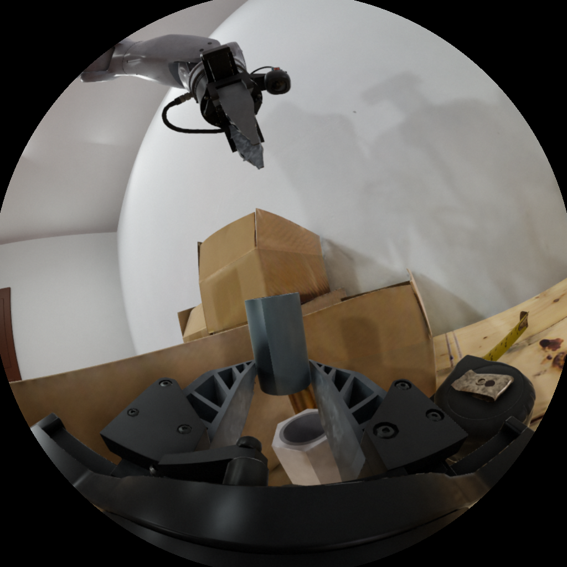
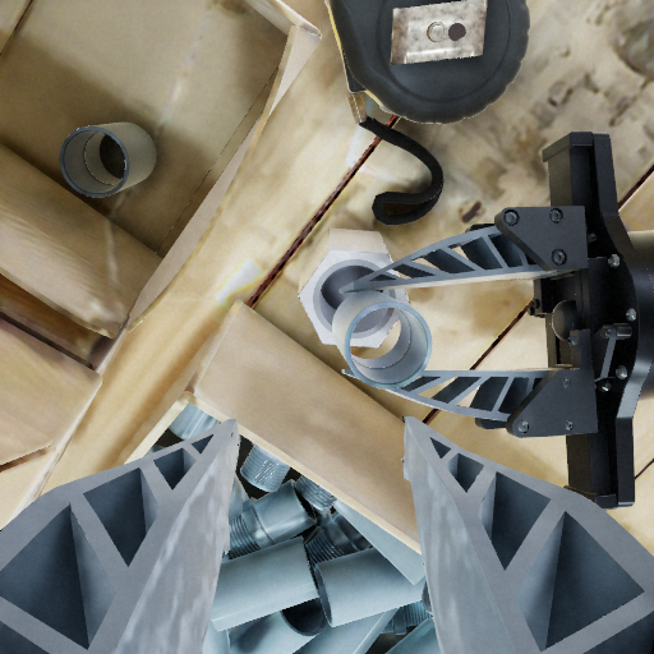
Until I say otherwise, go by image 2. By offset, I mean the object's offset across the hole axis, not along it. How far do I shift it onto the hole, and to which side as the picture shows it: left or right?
4.0 mm to the left
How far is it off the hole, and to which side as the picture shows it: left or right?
4.0 mm to the right
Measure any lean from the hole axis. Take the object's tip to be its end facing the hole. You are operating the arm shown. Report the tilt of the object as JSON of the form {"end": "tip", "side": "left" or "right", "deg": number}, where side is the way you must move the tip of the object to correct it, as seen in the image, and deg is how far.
{"end": "tip", "side": "right", "deg": 6}
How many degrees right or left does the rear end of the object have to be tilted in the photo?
6° left.
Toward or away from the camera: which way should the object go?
Toward the camera
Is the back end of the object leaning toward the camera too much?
Yes
